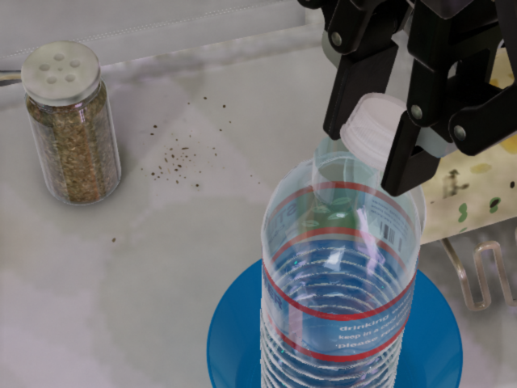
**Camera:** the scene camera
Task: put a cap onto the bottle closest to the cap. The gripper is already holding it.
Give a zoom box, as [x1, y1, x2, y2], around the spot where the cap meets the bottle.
[270, 40, 490, 260]
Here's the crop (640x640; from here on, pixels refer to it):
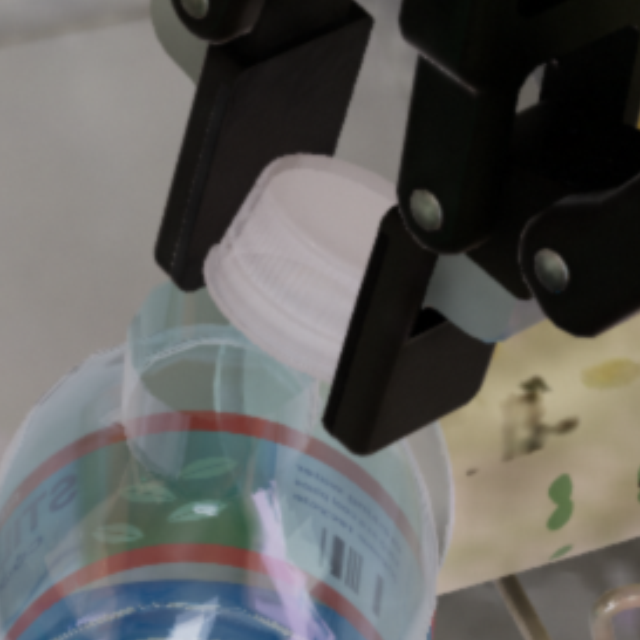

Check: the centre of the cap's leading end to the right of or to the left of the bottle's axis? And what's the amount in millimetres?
Right, 10.0 mm

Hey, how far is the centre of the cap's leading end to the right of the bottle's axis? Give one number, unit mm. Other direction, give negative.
10.0

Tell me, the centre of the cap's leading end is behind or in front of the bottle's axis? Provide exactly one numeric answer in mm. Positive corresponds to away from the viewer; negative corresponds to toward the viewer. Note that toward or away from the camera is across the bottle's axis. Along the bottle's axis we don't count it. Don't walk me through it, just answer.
-5.4

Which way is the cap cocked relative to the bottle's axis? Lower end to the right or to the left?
Left

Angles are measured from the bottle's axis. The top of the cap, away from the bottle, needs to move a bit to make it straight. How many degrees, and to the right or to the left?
23° to the left

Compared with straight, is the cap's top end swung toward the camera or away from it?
The top end is swung away from the camera.

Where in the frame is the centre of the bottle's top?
(224, 342)

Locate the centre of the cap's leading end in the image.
(308, 314)

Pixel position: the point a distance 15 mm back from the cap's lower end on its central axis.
(366, 217)

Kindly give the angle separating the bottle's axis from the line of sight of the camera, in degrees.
37°

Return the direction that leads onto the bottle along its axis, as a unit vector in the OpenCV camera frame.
[0.02, 0.58, 0.82]

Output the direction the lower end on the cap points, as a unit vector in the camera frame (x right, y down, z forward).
[-0.40, 0.75, 0.52]

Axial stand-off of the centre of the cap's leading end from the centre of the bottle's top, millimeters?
14.1 mm

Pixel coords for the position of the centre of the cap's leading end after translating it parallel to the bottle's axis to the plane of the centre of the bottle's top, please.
(302, 383)

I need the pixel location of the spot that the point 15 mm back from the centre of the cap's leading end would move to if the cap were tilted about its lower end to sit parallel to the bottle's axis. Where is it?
(316, 237)

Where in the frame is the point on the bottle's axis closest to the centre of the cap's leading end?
(228, 273)

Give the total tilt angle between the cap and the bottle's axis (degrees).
32°
